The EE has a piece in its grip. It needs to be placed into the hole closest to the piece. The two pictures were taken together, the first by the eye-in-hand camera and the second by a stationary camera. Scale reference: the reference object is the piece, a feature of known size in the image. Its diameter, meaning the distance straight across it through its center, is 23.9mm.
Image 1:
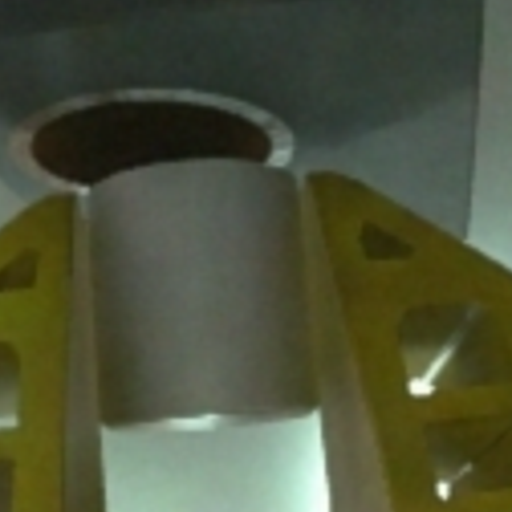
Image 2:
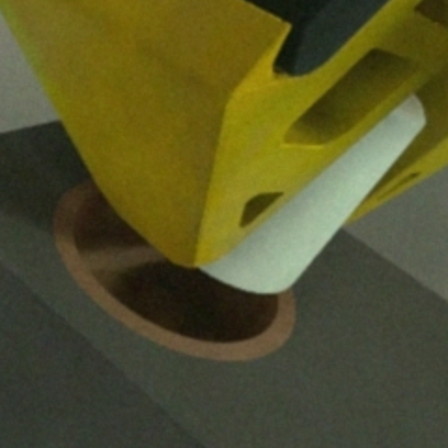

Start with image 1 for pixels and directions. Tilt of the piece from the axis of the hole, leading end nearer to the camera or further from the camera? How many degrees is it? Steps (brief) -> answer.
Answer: If it were straight, the piece would be seen about 69° from end-on
It's seen about 74° from end-on
Its back end leans 74 - 69 = 5° further from the camera, so its leading end points nearer to the camera
Answer: Nearer, 5°
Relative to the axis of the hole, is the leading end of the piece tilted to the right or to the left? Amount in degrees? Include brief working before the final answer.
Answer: Leading end at [192, 192]
20 mm back along its center line: [206, 369]
If it were straight, that would be at [195, 367]
The difference has a component of 11.4 px to the right
At about 9.26 px/mm, that's 11.4 / 9.26 = 1.2 mm
Its back end leans asin(1.2 / 20) = 3° that way, so its leading end points to the left
Answer: Left, 3°
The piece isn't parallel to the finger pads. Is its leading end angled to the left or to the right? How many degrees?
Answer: Right, 1°
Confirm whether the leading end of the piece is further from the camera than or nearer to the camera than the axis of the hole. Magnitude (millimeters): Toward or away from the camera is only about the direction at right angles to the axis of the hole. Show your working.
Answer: Image 1: leading end at [192, 192], hole at [151, 152]
Image 2: leading end at [218, 220], hole at [178, 255]
Let g be the gap along the axis, d the offset away from image 1's camera, and s the offset to the right in image 1
s ≈ 4.6 mm
In image 1 it looks 4.5 mm out along the axis: 0.92 g + 0.39 d - 0.01 s = 4.5
In image 2 it looks 2.3 mm across the axis (right is positive): 0.87 d + 0.5 s = 2.3
Solving: g = 4.9 mm, d = 0.0 mm
Answer: 0.0 mm
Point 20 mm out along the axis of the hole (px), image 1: [152, 322]
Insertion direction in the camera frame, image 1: [-0.03, -0.94, 0.34]
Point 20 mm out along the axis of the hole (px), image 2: [250, 122]
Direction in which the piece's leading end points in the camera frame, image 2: [-0.50, 0.77, 0.39]
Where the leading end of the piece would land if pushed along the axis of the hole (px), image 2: [202, 249]
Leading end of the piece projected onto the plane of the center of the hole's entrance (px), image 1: [191, 151]
